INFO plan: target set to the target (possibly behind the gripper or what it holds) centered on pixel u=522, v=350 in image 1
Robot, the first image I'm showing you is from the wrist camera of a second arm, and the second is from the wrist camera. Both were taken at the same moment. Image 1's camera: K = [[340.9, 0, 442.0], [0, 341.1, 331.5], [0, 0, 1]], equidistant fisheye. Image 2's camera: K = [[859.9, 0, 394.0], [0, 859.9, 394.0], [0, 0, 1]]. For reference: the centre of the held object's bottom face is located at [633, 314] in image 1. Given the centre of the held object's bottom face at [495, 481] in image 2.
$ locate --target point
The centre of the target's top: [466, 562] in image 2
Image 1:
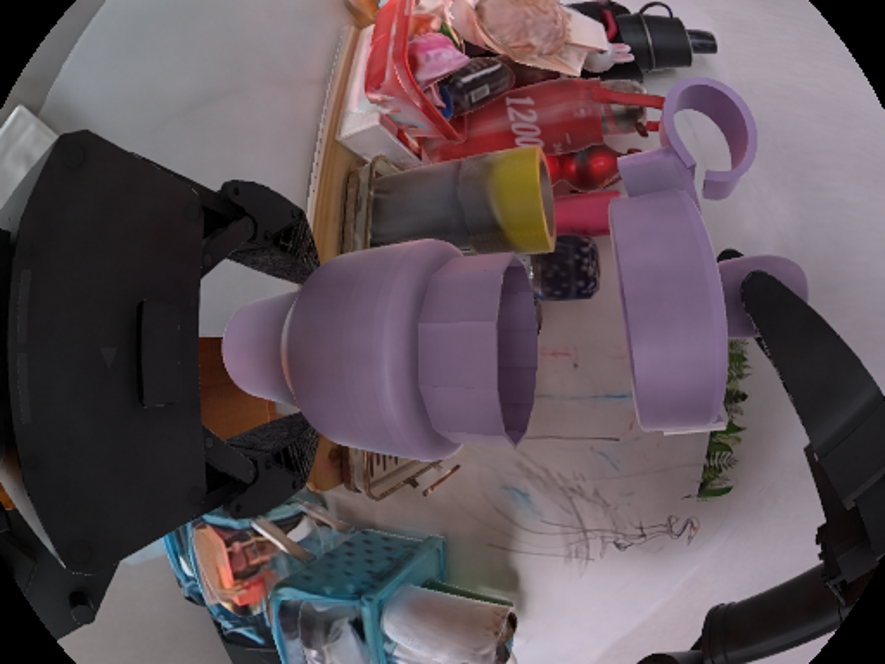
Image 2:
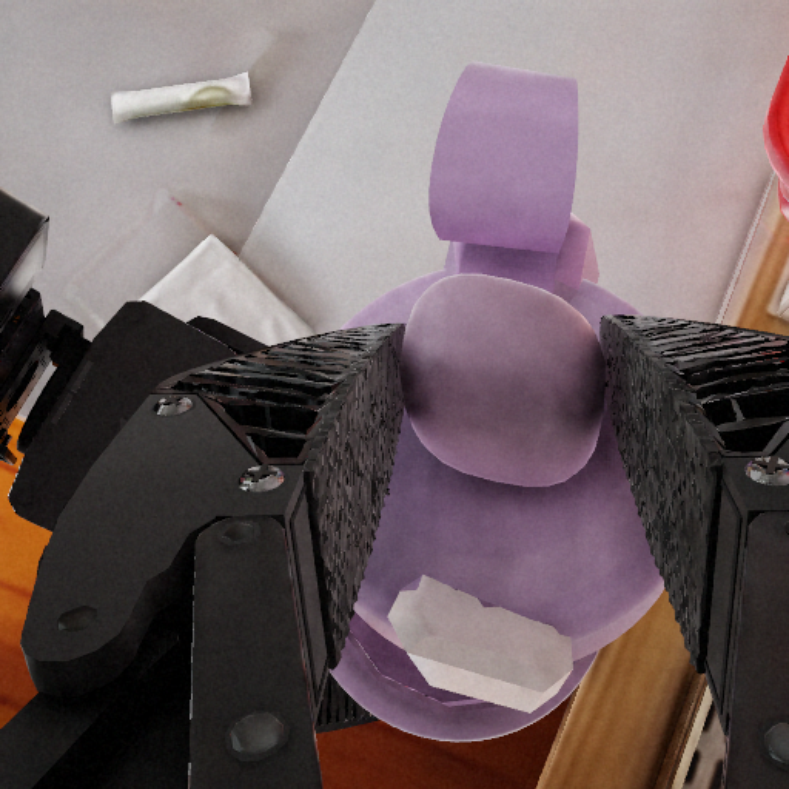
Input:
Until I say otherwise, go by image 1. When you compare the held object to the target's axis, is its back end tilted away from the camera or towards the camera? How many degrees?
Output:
Towards, 11.3 degrees

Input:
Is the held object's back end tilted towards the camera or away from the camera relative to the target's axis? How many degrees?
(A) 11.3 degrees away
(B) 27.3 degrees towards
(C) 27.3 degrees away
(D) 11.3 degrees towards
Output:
D
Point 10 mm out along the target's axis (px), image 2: [470, 557]
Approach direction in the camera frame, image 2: [-0.01, 0.30, 0.95]
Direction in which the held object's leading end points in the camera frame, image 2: [0.13, 0.46, 0.88]
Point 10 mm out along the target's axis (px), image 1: [548, 350]

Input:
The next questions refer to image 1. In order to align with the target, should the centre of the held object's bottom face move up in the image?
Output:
No

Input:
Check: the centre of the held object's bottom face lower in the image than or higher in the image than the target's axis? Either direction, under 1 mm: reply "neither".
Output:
Higher
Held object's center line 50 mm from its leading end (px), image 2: [486, 368]

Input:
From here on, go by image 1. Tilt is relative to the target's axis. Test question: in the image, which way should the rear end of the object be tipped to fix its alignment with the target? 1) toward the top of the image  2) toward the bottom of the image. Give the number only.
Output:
2

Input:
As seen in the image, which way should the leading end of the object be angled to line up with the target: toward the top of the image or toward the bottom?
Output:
top

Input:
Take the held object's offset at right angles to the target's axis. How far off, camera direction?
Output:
2.4 mm too close to the camera.

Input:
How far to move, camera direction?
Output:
2.4 mm away from the camera.
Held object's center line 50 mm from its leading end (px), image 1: [764, 294]
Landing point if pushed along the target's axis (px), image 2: [476, 514]
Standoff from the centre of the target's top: 41.8 mm
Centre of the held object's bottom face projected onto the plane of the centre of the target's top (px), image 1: [520, 317]

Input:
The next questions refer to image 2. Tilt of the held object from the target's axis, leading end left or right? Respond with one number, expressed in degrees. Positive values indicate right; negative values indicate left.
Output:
7.9

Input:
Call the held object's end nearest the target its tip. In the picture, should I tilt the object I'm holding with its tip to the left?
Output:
Yes

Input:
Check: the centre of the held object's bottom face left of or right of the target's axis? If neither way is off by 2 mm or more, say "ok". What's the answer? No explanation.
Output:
Right
